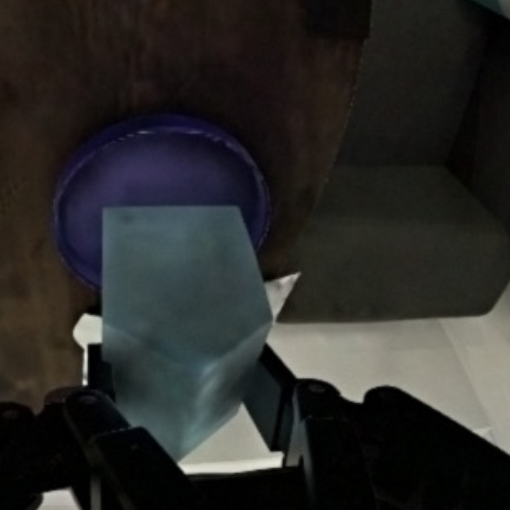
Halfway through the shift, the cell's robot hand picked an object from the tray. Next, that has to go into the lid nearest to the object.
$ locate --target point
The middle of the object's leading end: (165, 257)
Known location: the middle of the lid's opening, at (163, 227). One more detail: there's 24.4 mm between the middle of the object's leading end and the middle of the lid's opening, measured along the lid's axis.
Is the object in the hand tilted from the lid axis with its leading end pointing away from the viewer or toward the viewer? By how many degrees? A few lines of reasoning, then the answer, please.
If it were straight, the object would be seen about 42° from end-on
It's seen about 43° from end-on
Its back end leans 43 - 42 = 1° away from the viewer, so its leading end points toward the viewer
Answer: 1° toward
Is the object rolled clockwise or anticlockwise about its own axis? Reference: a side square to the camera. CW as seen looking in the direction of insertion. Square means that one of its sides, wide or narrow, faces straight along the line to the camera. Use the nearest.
Clockwise
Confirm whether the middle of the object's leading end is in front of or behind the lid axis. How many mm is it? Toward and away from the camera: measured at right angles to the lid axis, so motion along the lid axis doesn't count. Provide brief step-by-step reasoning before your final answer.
Leading end at (165, 257), lid at (163, 227)
Gap along the axis ≈ 24.4 mm
Pushed straight in, it lands at (158, 219)
Its miss has a component of 8.9 px toward the viewer
Scale that way ≈ 1.86 px/mm
Offset = 8.9 / 1.86 = 4.8 mm
Answer: 4.8 mm in front
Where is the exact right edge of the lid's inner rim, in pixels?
(267, 209)
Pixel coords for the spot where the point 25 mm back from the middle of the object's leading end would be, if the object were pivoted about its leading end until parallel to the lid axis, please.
(174, 305)
